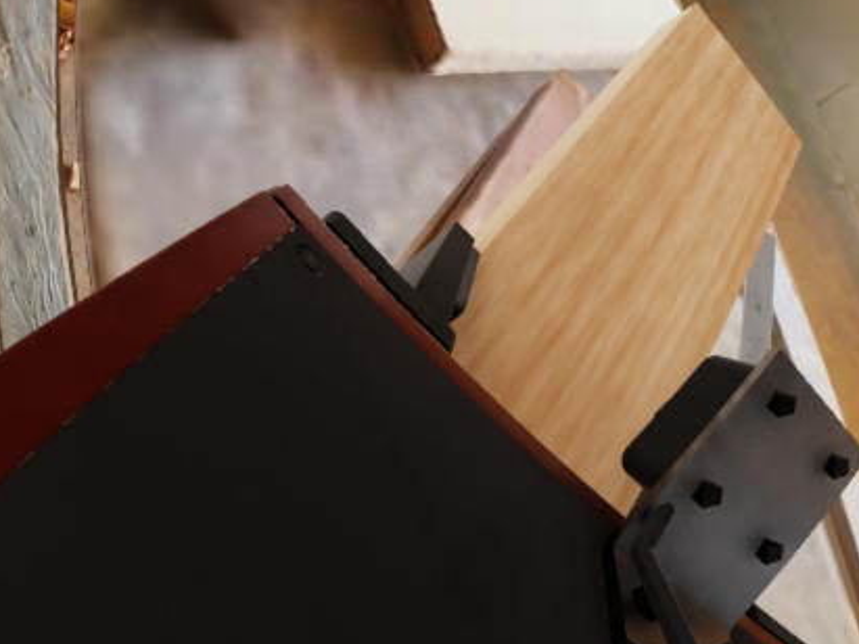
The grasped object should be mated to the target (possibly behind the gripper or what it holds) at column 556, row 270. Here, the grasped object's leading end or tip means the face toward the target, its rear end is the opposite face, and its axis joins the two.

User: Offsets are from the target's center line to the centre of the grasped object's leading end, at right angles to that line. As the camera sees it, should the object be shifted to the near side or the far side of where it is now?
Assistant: the far side
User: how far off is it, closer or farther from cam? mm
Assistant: closer, 4.0 mm
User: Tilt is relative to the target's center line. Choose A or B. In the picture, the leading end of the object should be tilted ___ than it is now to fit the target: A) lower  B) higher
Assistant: A
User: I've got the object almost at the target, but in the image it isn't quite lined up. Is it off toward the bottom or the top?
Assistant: bottom
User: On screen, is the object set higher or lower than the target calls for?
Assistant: lower
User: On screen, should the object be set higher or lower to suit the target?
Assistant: higher
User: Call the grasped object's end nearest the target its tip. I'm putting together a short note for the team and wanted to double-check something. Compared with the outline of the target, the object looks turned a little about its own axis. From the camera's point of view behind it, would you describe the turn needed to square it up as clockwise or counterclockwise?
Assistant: Counterclockwise
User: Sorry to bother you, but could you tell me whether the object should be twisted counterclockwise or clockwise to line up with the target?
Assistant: Counterclockwise
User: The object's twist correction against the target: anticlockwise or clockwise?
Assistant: The twist correction is anticlockwise.
